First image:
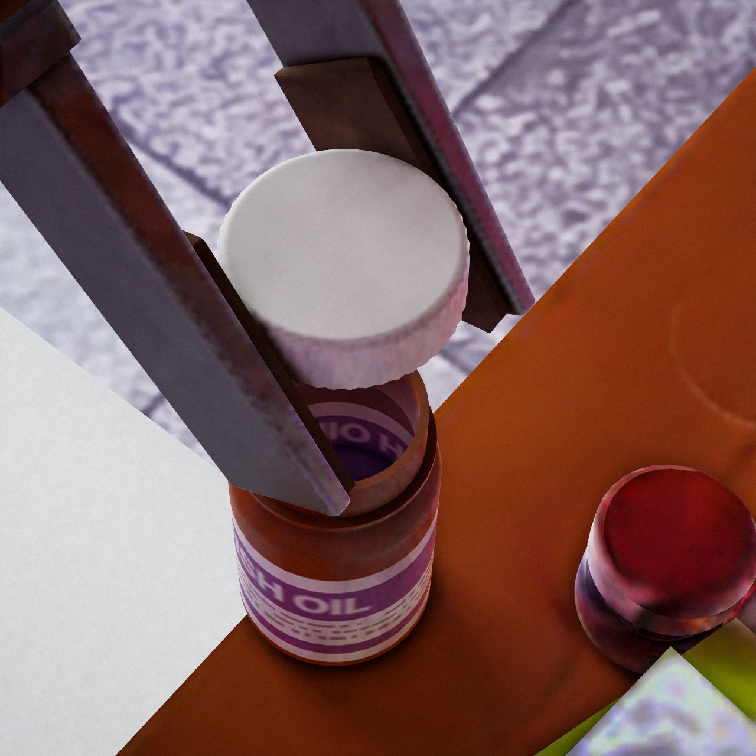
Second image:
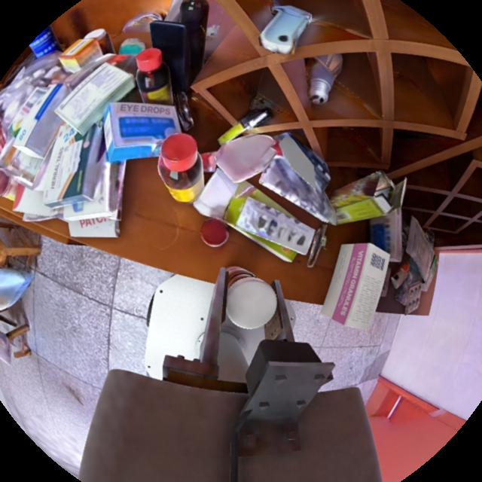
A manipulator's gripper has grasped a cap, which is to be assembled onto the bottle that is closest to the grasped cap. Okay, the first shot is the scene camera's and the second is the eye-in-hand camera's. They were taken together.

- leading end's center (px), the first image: (344, 286)
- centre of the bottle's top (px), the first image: (334, 407)
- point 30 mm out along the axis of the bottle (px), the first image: (333, 307)
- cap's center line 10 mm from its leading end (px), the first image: (342, 245)
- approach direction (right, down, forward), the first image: [-0.02, 0.51, 0.86]
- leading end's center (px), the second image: (249, 301)
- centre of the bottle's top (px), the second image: (245, 292)
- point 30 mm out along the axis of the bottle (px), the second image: (253, 300)
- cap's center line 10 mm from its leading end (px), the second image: (252, 305)
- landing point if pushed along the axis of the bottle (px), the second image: (241, 292)
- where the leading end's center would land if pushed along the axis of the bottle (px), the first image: (343, 389)

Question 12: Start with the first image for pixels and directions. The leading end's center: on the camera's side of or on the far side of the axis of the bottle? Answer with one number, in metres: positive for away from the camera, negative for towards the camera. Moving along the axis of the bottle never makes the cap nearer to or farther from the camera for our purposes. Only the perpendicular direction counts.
0.0034

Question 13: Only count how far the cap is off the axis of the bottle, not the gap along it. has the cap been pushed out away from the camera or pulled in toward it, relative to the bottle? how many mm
pushed out away from the camera, 3.4 mm

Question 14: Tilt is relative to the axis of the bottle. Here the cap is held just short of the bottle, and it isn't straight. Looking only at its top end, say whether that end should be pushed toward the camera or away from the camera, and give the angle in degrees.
Toward the camera, 2°

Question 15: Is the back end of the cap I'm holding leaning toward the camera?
No.

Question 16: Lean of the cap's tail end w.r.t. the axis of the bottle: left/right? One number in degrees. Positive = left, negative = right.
1

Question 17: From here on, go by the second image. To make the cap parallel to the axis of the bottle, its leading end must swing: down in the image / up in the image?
down

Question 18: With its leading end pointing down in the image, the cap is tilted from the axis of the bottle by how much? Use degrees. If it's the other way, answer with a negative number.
-2
